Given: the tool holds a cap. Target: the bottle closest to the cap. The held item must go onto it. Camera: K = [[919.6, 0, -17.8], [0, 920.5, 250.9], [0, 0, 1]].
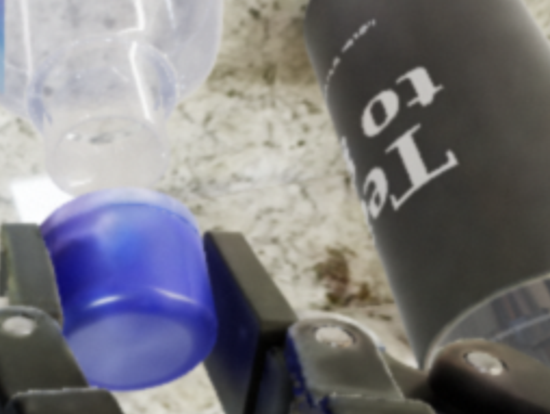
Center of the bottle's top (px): (107, 159)
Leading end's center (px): (115, 244)
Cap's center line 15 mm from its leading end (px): (124, 310)
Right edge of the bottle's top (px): (171, 151)
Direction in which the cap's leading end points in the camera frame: [-0.01, -0.76, 0.65]
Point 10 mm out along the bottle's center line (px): (111, 194)
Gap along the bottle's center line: 25 mm
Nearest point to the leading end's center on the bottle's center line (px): (116, 250)
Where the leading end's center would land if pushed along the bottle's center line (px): (106, 153)

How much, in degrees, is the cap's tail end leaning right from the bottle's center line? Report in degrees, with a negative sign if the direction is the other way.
+1.4

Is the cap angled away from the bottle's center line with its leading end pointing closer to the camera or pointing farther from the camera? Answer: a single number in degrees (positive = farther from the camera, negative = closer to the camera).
-0.9

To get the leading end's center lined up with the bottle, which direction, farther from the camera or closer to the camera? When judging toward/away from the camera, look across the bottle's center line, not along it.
Farther

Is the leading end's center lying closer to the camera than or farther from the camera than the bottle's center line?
Closer
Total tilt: 1.7°
